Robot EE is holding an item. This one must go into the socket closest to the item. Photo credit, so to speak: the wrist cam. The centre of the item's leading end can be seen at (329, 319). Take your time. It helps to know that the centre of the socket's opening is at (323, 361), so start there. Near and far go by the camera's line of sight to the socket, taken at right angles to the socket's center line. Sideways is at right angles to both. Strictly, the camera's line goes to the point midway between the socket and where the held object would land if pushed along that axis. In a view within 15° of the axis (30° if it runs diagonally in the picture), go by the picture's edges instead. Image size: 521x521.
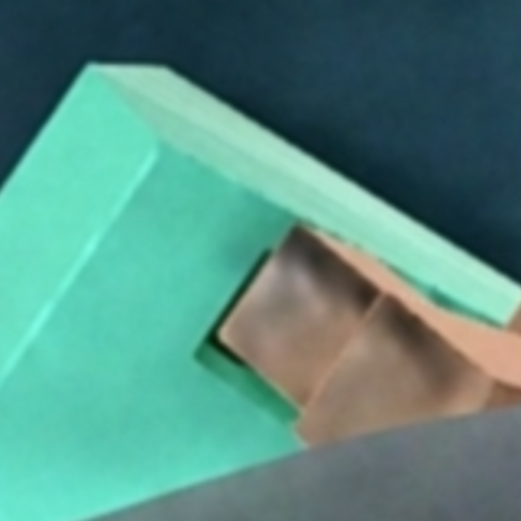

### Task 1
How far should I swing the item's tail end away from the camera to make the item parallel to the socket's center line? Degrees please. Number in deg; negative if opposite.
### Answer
-16
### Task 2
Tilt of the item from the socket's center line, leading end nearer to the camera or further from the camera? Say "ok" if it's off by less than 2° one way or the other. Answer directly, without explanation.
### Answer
Nearer
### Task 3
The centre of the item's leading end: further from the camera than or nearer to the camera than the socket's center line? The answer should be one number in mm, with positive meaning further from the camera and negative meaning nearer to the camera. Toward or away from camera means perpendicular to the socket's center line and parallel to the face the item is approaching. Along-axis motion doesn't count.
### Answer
-10.7
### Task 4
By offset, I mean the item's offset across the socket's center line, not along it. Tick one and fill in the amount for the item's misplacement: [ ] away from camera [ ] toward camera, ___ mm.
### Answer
Toward camera, 10.7 mm
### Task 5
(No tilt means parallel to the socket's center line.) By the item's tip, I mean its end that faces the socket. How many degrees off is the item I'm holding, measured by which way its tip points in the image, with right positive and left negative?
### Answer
-5°
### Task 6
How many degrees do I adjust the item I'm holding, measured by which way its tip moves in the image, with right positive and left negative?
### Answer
5°
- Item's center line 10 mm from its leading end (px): (390, 371)
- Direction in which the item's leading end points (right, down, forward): [-0.72, -0.49, 0.50]
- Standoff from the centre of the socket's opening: 9.1 mm
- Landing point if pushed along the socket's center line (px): (293, 281)
